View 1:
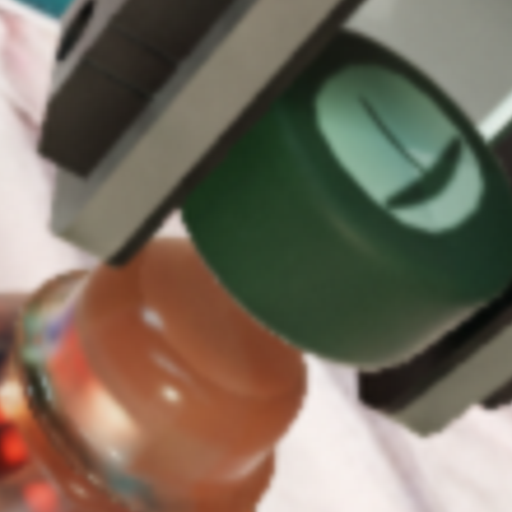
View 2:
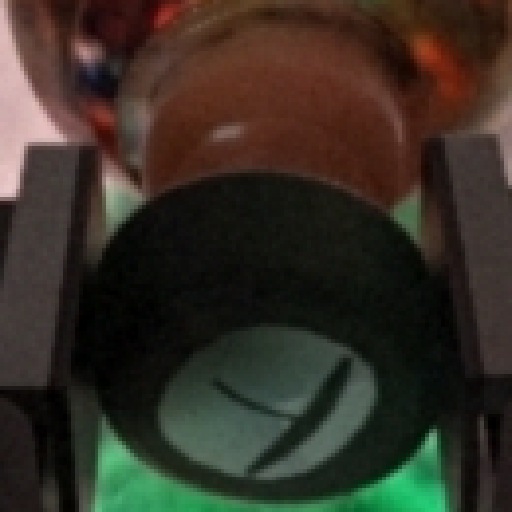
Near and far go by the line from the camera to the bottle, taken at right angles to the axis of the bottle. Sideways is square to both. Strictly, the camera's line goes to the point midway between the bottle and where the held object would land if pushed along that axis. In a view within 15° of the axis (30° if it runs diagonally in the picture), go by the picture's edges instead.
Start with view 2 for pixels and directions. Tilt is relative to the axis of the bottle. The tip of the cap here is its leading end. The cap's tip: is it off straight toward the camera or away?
Toward, by 7°.
